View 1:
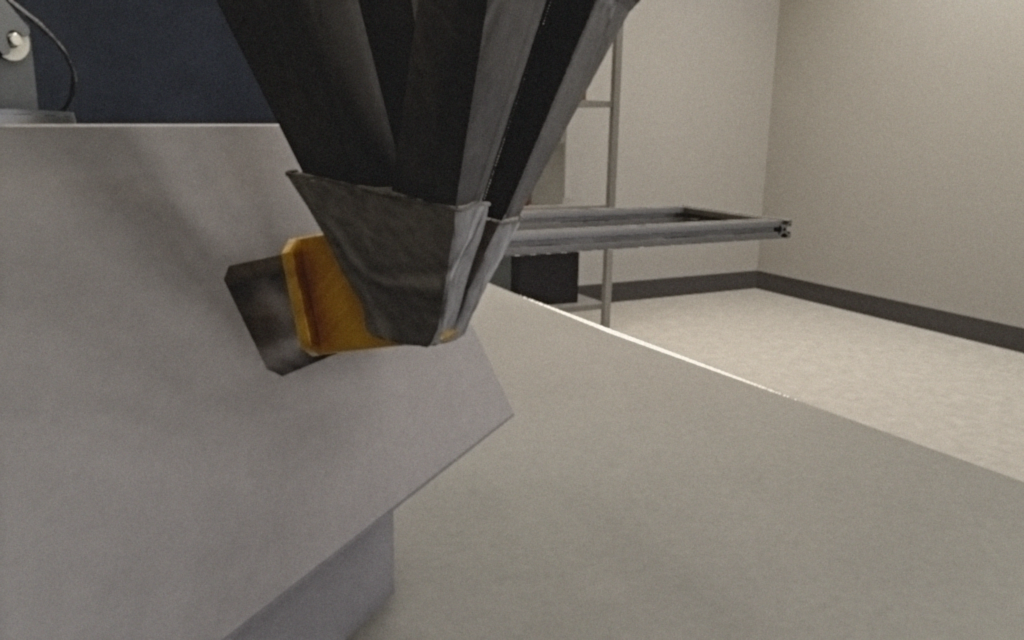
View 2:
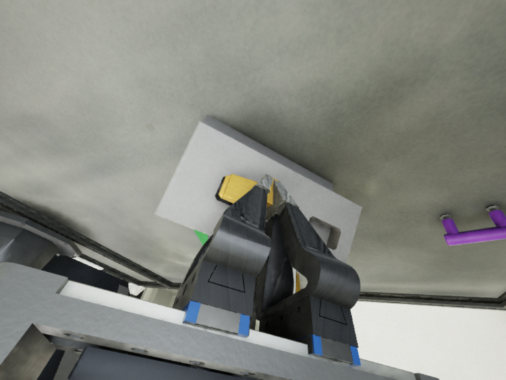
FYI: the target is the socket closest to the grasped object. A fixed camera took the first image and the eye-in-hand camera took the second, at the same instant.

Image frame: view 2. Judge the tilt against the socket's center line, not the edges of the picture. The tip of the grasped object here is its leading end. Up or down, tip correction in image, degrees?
Up 16°
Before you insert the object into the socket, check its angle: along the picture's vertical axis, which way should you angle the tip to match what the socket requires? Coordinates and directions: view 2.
Up
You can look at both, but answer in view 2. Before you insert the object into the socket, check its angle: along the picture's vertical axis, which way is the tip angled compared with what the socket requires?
Down
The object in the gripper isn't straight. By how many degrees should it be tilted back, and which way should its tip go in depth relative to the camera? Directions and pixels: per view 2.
7°, tip away from the camera
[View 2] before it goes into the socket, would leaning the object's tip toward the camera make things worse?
yes
